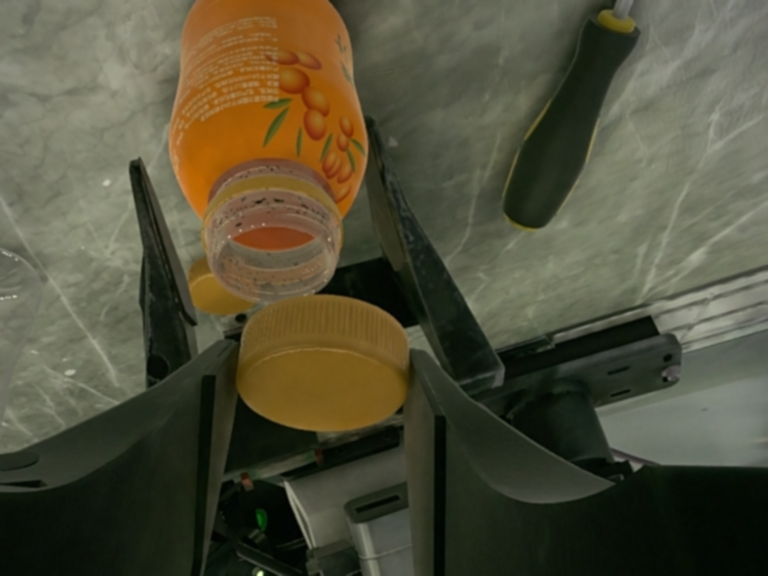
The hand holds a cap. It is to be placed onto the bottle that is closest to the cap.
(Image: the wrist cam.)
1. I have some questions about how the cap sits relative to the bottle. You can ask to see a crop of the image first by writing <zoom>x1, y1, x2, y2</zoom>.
<zoom>190, 100, 590, 500</zoom>
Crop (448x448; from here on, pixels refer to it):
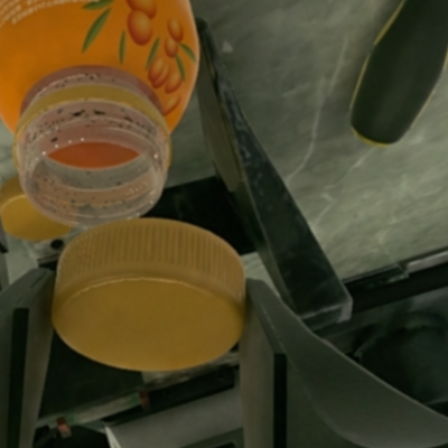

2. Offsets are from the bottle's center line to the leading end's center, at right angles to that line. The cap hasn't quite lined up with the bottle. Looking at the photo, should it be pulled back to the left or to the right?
It should be pulled back to the left.

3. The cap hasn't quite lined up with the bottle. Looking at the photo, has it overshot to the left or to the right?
It has overshot to the right.

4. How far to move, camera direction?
4.9 mm away from the camera.

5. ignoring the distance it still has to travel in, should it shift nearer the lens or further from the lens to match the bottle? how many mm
further from the lens, 4.9 mm

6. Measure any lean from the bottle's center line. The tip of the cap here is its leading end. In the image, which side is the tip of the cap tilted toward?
Right

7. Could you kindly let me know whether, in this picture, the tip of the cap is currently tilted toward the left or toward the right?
The tip is tilted toward the right.

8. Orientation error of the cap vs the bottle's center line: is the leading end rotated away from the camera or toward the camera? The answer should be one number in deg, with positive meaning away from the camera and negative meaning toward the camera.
1
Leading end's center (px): [152, 276]
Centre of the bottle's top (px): [95, 186]
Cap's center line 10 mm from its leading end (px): [149, 316]
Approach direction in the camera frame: [-0.14, -0.77, 0.62]
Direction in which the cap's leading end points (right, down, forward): [0.00, -0.76, 0.65]
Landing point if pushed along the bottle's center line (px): [142, 171]
